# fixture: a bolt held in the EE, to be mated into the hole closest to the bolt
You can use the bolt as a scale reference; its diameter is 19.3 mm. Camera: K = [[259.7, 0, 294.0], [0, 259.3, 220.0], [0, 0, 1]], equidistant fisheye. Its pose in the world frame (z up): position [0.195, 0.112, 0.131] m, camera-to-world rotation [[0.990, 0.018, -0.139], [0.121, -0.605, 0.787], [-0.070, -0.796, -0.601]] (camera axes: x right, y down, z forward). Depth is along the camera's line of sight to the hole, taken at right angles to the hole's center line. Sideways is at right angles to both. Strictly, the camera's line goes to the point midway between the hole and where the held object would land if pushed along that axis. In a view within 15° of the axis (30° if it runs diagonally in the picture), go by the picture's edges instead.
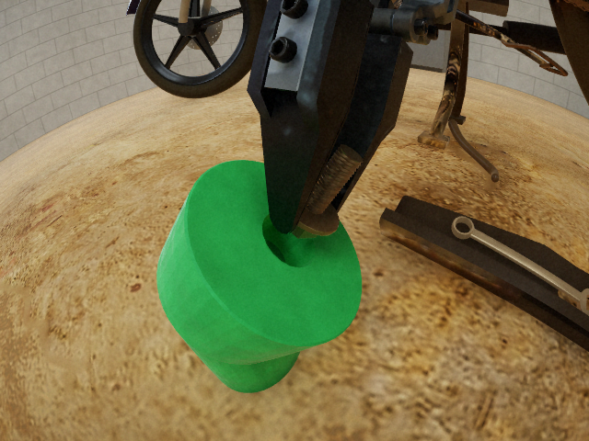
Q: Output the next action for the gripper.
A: Tilt the bolt's back end 9 degrees toward the bottom of the picture, pivoting on its leading end. Shift the bolt 1.7 mm toward the bottom of the picture and 0.6 mm further from the camera. Then guide it straight in.

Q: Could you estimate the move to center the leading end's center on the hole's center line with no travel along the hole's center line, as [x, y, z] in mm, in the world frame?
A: [1.3, -0.1, -1.2]

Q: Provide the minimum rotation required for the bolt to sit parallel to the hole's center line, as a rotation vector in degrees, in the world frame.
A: [3, 8, -1]

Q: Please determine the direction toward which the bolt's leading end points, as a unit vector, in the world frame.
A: [-0.54, 0.01, -0.84]

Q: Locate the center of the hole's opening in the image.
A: (290,238)

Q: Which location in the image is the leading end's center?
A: (298,224)

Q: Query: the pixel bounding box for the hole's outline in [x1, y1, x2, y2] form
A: [262, 211, 315, 267]

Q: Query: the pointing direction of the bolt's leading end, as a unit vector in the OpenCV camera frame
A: [-0.48, 0.65, 0.59]

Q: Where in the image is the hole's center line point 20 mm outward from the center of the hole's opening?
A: (332,201)

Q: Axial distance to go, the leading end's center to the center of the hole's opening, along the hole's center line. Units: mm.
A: 6.6 mm

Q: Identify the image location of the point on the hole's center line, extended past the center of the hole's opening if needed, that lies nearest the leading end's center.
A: (302,227)

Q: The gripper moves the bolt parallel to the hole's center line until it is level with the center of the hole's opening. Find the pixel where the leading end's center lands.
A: (285,235)

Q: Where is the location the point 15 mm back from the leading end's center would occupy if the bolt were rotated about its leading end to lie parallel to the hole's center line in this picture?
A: (331,194)
